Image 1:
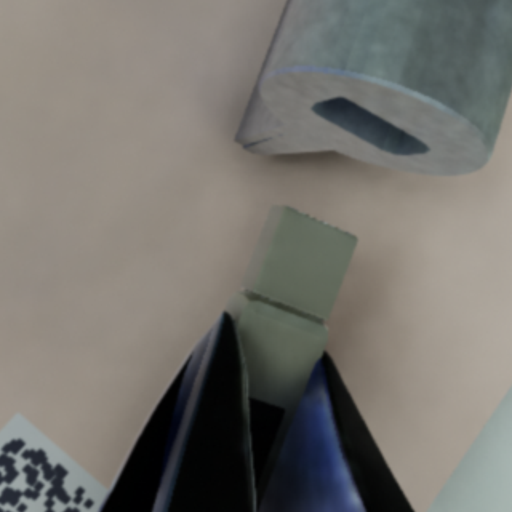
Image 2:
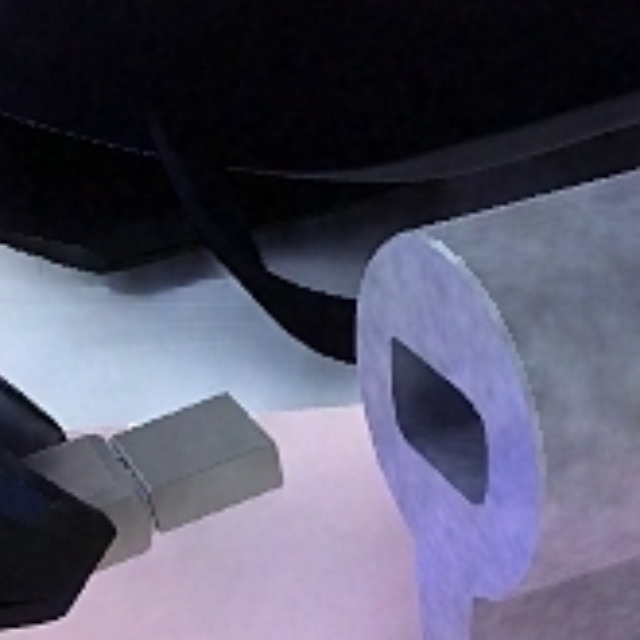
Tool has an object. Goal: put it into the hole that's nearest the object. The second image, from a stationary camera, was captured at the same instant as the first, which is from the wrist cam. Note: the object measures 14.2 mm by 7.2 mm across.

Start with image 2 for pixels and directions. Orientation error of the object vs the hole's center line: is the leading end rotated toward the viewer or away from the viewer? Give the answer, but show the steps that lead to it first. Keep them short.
If it were straight, the object would be seen about 74° from end-on
It's seen about 76° from end-on
Its rear end leans 76 - 74 = 2° away from the viewer, so its leading end points toward the viewer
So: Toward
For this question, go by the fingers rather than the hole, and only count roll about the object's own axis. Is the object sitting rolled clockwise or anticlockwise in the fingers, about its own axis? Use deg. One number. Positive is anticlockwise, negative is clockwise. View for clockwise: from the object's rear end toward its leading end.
-1
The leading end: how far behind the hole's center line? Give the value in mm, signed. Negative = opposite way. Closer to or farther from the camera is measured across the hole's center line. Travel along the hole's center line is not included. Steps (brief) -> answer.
Image 2: leading end at (256, 436), hole at (436, 422)
Image 1: leading end at (315, 220), hole at (370, 128)
Let g be the gap along the axis, d the offset away from image 2's camera, and s the offset downward in image 2
s ≈ -3.4 mm
In image 2 it looks 15.3 mm out along the axis: 0.91 g + 0.41 d + 0.01 s = 15.3
In image 1 it looks -2.9 mm across the axis (right is positive): -1.0 d + 0.03 s = -2.9
Solving: g = 15.6 mm, d = 2.8 mm
So: +2.8
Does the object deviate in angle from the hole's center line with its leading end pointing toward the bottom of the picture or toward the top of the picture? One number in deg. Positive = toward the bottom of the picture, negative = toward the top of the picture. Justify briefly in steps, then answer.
Leading end at (256, 436)
10 mm back along its center line: (153, 476)
If it were straight, that would be at (151, 467)
The difference has a component of 9.6 px toward the bottom of the picture
At about 11.36 px/mm, that's 9.6 / 11.36 = 0.8 mm
Its rear end leans asin(0.8 / 10) = 5° that way, so its leading end points toward the top of the picture
So: -5
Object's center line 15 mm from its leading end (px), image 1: (275, 326)
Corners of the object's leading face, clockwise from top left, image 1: (270, 202), (285, 204), (360, 237), (343, 234)
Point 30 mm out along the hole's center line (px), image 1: (300, 332)
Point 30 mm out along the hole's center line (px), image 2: (119, 517)
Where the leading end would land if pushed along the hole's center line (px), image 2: (414, 389)
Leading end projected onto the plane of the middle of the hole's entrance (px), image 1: (352, 114)
